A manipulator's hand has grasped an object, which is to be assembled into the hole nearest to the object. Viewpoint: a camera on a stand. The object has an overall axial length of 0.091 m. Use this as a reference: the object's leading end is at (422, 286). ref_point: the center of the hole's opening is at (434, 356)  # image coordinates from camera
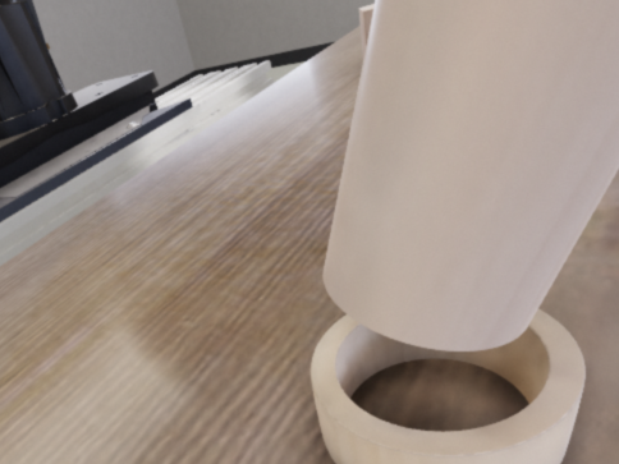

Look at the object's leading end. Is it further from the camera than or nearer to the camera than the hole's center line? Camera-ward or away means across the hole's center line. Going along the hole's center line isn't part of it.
further
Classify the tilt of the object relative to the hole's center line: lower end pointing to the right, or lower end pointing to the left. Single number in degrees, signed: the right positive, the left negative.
-17
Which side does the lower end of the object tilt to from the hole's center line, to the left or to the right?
left
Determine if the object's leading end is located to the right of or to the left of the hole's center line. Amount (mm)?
1.7 mm left
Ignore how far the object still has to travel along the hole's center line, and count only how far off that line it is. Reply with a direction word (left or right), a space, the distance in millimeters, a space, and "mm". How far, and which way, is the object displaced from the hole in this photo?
left 1.7 mm
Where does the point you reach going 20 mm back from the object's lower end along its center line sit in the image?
(472, 150)
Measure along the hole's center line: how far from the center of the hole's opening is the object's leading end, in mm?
13.4 mm
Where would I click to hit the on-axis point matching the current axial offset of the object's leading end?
(435, 288)
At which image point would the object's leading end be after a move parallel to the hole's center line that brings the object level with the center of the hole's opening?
(423, 353)
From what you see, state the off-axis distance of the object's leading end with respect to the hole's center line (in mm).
1.9
